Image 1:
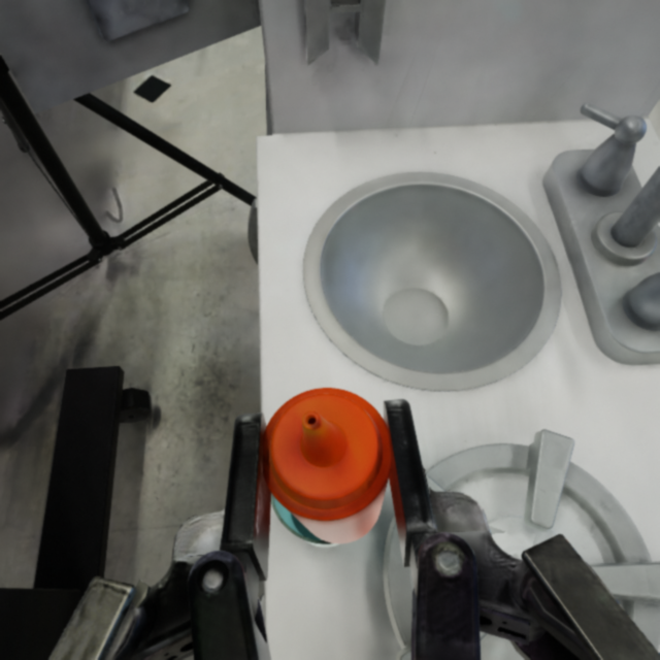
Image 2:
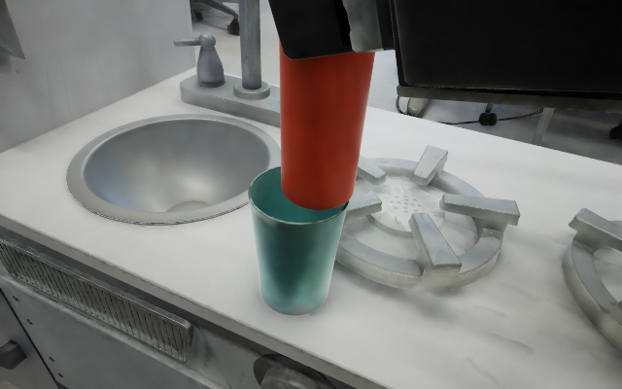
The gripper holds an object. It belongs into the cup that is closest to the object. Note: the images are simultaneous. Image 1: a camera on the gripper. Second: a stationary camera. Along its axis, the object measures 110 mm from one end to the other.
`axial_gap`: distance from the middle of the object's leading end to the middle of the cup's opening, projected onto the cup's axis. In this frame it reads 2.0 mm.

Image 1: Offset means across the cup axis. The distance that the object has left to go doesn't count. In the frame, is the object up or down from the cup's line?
It's down from the line in the frame.
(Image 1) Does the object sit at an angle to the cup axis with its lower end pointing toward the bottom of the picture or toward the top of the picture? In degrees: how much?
1° up
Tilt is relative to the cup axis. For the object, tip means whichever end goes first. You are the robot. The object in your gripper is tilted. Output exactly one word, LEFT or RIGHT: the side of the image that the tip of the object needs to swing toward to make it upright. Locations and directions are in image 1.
LEFT
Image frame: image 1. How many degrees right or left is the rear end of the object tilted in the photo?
4° left.
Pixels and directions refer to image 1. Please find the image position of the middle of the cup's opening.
(326, 482)
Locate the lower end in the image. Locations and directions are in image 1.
(339, 498)
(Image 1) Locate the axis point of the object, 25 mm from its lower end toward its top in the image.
(336, 488)
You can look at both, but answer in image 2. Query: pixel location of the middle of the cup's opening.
(299, 191)
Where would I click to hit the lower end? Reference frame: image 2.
(317, 186)
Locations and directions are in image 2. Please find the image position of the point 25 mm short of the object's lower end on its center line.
(320, 141)
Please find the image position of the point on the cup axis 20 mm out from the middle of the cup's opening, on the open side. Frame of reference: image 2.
(301, 154)
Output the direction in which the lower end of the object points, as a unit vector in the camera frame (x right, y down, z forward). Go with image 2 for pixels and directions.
[-0.04, 0.76, 0.65]
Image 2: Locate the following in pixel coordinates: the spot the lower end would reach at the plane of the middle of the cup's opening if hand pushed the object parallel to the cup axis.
(317, 190)
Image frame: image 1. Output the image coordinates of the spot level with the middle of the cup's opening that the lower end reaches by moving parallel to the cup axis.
(339, 499)
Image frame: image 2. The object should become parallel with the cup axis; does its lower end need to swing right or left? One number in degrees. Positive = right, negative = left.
-1
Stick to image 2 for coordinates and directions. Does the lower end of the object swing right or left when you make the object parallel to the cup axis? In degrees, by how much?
1° left
